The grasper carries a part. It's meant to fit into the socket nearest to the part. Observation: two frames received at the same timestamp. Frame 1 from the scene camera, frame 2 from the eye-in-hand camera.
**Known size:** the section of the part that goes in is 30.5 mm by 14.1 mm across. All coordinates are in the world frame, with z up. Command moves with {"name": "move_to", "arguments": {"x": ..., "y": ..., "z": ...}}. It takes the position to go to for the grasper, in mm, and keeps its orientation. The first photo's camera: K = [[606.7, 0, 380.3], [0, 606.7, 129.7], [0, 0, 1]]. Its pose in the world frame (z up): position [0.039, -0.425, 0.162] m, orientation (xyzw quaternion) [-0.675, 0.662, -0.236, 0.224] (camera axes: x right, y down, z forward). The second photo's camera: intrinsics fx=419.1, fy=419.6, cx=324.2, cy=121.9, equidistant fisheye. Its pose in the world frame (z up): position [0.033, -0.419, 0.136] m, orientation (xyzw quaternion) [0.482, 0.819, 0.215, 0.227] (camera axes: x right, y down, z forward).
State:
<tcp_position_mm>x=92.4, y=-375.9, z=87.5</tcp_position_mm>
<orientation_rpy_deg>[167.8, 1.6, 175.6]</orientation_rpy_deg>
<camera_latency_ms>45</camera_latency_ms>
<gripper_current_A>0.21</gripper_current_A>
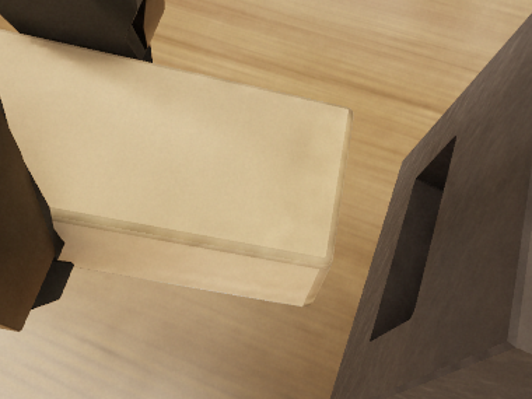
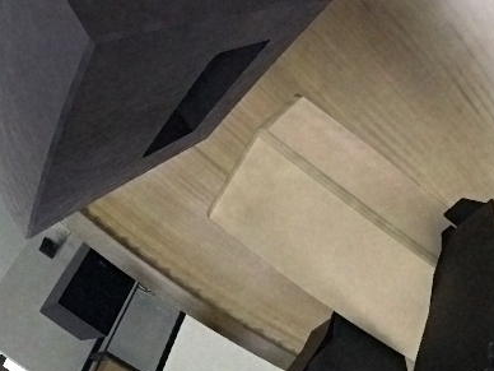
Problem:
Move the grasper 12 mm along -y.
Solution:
{"name": "move_to", "arguments": {"x": 92.4, "y": -387.9, "z": 87.5}}
